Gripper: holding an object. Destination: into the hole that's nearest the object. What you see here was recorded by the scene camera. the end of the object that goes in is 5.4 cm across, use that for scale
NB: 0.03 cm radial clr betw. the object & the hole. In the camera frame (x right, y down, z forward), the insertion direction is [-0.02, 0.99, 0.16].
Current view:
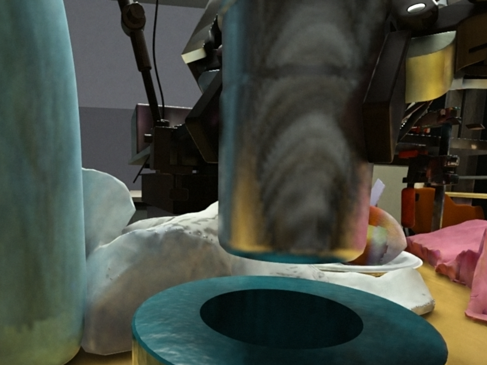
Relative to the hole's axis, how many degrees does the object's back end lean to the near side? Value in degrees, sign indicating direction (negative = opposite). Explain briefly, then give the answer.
Leading end at (288, 254)
50 mm back along its center line: (295, 116)
If it were straight, that would be at (295, 115)
The difference has a component of 1.3 px to the far side
At about 0.49 px/mm, that's 1.3 / 0.49 = 2.7 mm
Its back end leans asin(2.7 / 50) = 3° that way, so its leading end points to the near side
=> -3

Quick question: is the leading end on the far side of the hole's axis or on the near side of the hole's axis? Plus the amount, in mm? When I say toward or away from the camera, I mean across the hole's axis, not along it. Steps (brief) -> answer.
Leading end at (288, 254), hole at (278, 312)
Gap along the axis ≈ 18.1 mm
Pushed straight in, it lands at (285, 300)
Its miss has a component of 12.8 px to the far side
Scale that way ≈ 0.93 px/mm
Offset = 12.8 / 0.93 = 13.8 mm
=> 13.8 mm to the far side

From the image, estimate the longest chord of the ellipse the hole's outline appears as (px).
164

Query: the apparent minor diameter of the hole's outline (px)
58

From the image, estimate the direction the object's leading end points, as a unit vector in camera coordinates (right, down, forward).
[-0.03, 0.99, 0.11]

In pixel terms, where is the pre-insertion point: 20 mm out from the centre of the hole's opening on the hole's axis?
(281, 256)
